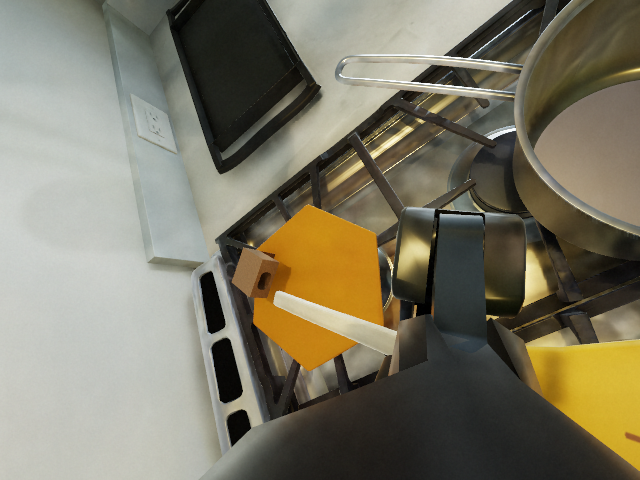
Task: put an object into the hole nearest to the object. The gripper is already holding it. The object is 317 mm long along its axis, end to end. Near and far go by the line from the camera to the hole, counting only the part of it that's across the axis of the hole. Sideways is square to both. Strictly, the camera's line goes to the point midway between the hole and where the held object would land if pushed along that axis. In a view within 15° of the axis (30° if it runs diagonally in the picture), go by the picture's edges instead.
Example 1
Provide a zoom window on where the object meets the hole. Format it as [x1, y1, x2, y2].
[230, 240, 330, 340]
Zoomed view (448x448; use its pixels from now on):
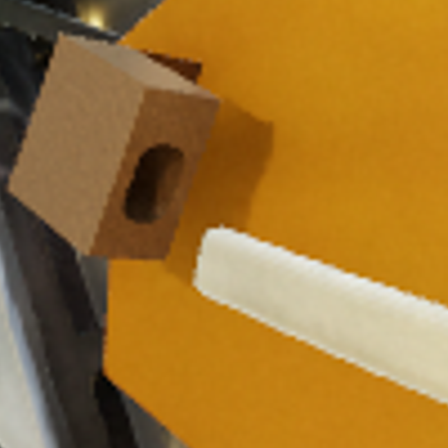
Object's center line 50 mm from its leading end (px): (338, 309)

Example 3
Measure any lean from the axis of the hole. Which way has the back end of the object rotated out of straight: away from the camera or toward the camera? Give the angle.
Toward the camera, 11°

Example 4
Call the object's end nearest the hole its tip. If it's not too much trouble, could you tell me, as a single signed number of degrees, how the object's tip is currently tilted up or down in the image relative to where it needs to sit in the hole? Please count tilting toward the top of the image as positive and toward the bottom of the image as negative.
-8°

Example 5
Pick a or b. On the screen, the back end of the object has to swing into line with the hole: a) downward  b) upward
a
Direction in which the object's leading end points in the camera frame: [-0.63, -0.04, 0.78]
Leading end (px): (208, 258)
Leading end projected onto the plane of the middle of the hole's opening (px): (146, 212)
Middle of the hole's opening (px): (154, 184)
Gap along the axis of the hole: 28 mm
